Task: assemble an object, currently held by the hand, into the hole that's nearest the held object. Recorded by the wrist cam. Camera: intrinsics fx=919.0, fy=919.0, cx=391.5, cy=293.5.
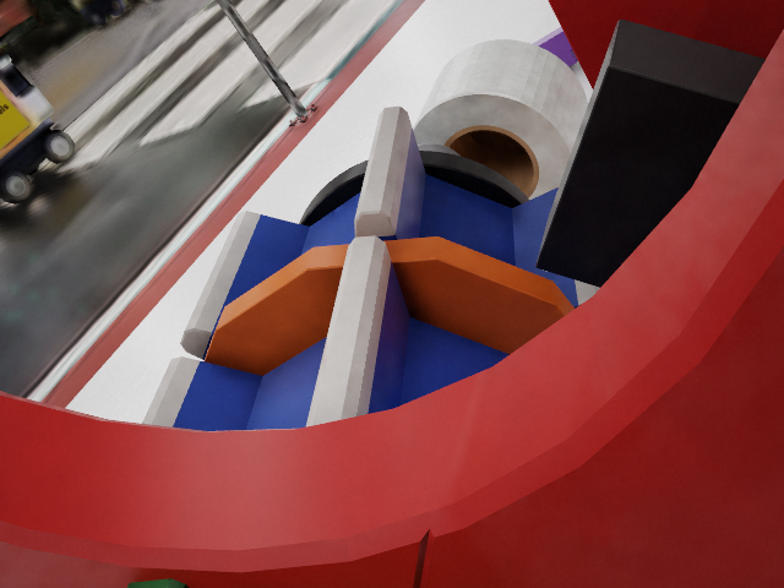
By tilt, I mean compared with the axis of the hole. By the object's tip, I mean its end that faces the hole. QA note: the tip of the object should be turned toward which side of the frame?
Right
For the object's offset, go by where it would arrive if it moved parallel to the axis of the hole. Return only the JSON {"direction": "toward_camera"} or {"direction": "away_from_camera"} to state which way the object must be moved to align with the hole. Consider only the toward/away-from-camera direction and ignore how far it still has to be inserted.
{"direction": "toward_camera"}
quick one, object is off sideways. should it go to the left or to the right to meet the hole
to the right
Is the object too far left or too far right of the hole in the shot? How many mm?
Left, 11.4 mm
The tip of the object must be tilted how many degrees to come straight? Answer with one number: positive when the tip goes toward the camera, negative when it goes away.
+12°
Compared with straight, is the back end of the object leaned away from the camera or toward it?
Toward the camera
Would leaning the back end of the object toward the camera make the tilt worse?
Yes
